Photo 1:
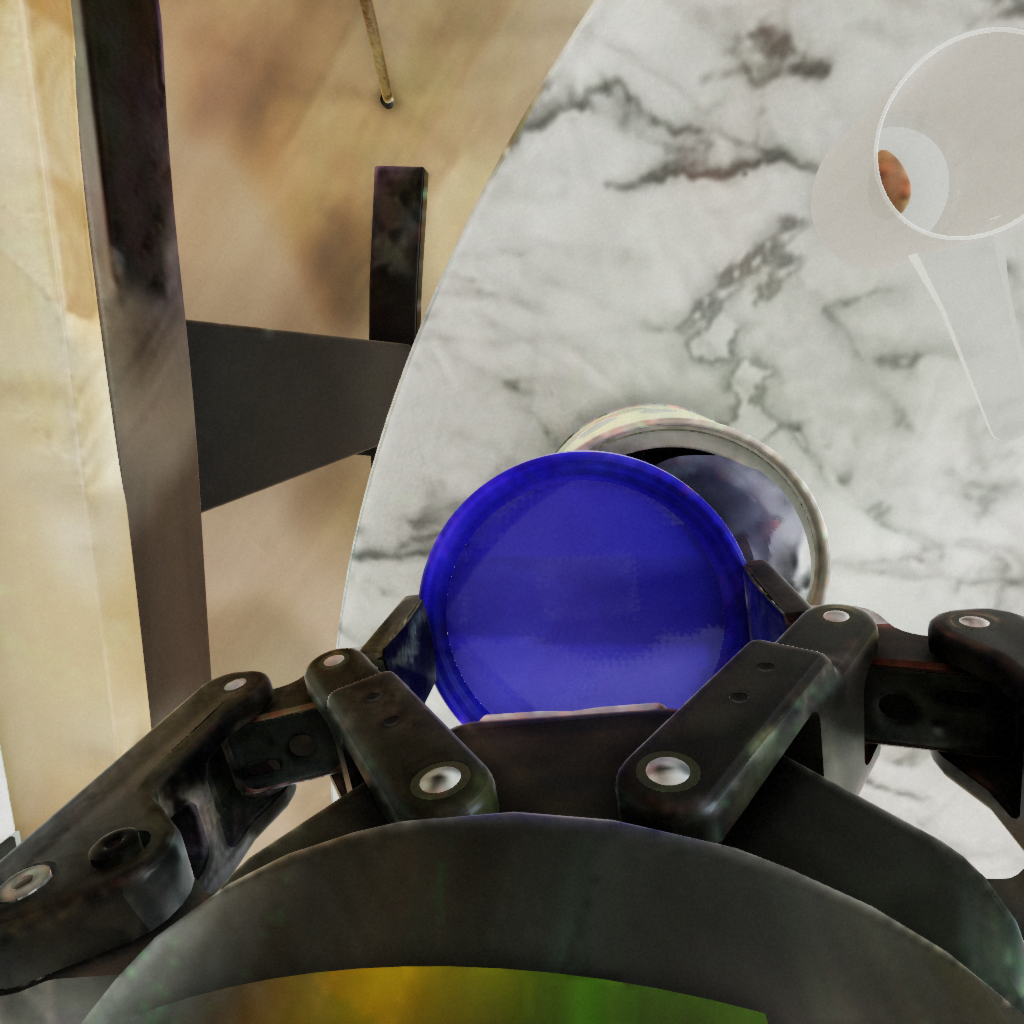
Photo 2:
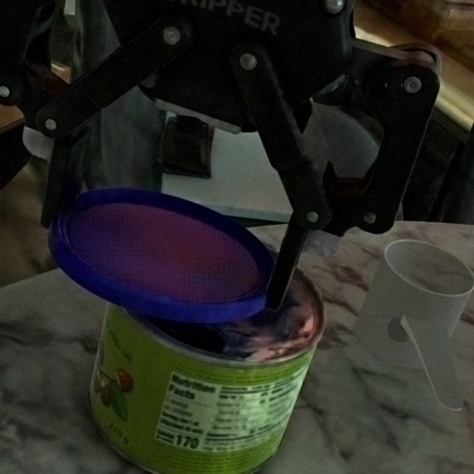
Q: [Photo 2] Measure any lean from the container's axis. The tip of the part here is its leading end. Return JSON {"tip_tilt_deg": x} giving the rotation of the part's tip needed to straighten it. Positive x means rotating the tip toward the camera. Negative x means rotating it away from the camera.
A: {"tip_tilt_deg": -7}

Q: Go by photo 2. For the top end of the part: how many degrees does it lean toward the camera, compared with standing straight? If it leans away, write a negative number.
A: -7°

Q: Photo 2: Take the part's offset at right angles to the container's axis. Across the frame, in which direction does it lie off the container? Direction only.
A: left

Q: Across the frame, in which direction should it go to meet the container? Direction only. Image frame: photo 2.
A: right

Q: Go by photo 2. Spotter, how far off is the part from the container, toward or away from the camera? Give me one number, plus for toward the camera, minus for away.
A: +2.7 mm

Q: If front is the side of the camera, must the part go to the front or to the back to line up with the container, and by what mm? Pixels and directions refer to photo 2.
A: To the back, 2.7 mm.

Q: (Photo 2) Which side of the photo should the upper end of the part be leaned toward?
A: The left.

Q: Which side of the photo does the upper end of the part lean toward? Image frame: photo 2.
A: The right.

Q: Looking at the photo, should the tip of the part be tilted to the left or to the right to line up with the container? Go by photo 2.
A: To the right.
